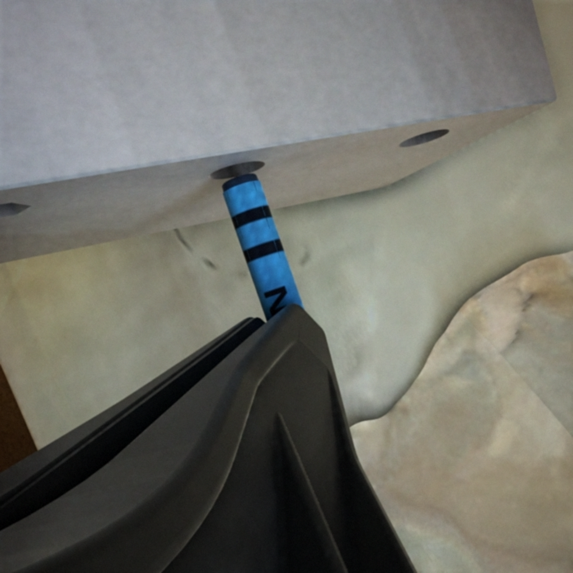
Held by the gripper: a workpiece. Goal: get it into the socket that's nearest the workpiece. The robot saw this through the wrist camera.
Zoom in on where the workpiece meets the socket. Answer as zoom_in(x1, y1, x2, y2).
zoom_in(130, 130, 330, 330)
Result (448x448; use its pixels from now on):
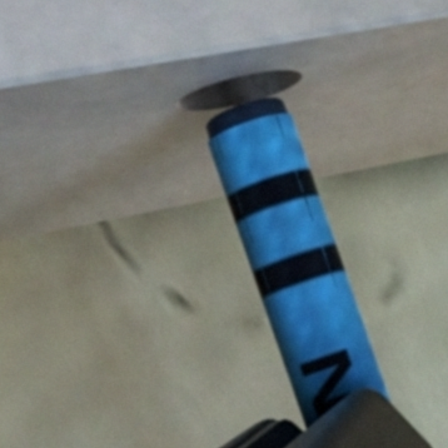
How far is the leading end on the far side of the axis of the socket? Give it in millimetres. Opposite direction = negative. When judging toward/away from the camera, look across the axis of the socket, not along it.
-0.6
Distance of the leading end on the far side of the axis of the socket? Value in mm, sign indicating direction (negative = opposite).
-0.6
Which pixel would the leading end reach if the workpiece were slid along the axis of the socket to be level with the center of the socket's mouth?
x=238, y=90
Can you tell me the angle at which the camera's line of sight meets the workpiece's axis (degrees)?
79
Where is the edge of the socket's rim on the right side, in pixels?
x=302, y=75
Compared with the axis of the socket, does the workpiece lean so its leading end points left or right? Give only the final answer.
Left
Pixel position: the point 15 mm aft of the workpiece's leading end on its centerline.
x=298, y=269
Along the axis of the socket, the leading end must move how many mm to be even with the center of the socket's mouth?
1.9 mm
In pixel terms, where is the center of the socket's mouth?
x=239, y=91
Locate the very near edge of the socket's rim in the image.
x=236, y=77
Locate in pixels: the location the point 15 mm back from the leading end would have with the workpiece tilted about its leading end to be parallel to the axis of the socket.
x=284, y=274
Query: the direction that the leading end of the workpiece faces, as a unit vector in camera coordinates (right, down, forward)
[-0.33, -0.94, 0.01]
